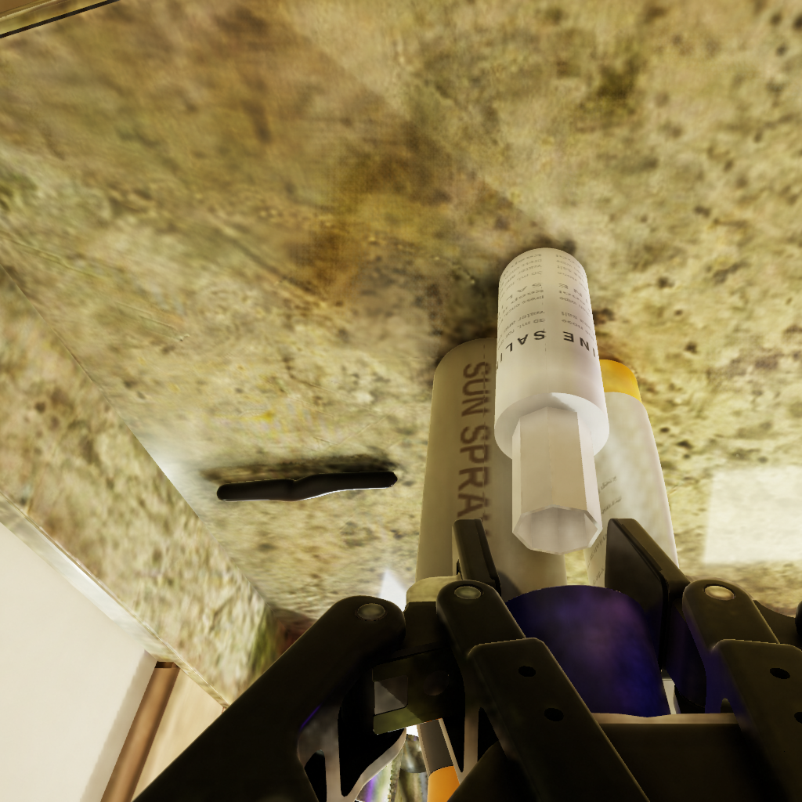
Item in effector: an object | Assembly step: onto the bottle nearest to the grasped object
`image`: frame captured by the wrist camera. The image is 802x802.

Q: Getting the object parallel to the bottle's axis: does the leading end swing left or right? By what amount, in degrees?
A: right, 6.1°
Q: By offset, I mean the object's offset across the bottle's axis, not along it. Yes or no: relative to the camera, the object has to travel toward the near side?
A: No
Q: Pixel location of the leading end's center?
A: (563, 624)
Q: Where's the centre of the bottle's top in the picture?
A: (556, 530)
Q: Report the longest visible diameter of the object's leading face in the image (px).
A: 159 px
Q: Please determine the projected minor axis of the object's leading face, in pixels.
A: 74 px
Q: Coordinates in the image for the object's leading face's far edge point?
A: (565, 658)
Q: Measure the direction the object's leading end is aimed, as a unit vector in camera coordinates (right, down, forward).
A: [0.02, -0.69, 0.73]
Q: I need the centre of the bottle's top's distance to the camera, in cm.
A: 18.0 cm
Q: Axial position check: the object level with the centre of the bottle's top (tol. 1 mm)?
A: no
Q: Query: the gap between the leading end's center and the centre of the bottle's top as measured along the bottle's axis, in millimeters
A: 31.4 mm
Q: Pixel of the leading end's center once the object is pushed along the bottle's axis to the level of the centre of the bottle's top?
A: (556, 511)
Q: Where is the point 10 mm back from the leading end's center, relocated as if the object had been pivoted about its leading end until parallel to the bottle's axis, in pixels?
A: (566, 668)
